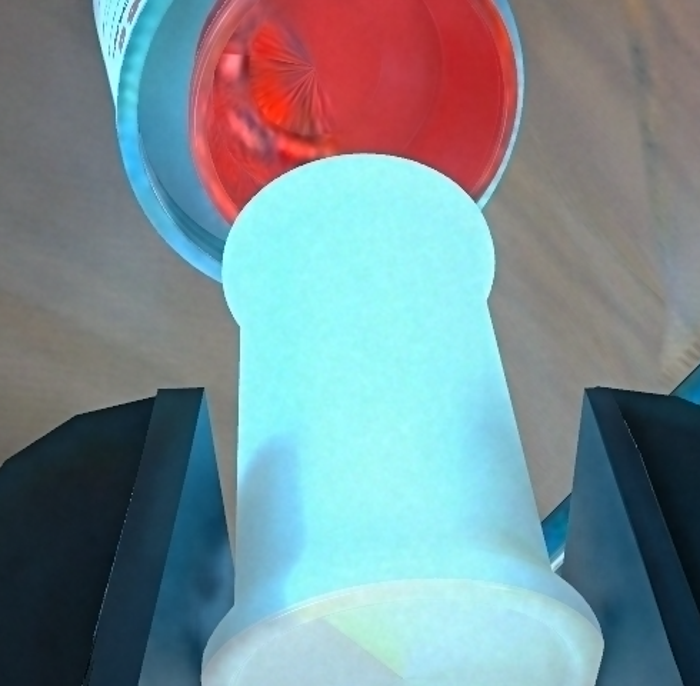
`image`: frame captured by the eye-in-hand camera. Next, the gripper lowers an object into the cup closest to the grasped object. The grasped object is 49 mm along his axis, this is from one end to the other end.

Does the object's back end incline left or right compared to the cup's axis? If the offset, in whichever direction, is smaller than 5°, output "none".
Left
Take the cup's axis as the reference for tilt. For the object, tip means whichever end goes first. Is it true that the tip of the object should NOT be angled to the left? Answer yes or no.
no
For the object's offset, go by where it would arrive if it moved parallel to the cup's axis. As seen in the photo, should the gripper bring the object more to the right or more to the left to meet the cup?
It should bring it more to the right.
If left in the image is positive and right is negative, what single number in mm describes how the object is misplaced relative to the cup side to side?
+10.5 mm
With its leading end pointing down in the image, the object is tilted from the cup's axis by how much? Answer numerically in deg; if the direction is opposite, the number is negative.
-11
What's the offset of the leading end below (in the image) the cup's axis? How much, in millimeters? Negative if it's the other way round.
4.0
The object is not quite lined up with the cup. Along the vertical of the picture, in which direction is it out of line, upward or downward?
Downward
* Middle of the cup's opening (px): (362, 121)
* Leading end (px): (358, 267)
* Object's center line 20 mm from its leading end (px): (372, 401)
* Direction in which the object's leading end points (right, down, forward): [-0.07, -0.68, 0.73]
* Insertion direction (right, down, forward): [-0.28, -0.51, 0.81]
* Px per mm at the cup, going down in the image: 7.0
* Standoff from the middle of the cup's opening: 34.2 mm
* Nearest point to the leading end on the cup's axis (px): (450, 222)
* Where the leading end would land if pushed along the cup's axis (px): (289, 156)
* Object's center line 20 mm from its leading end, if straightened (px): (419, 364)
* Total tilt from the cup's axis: 16°
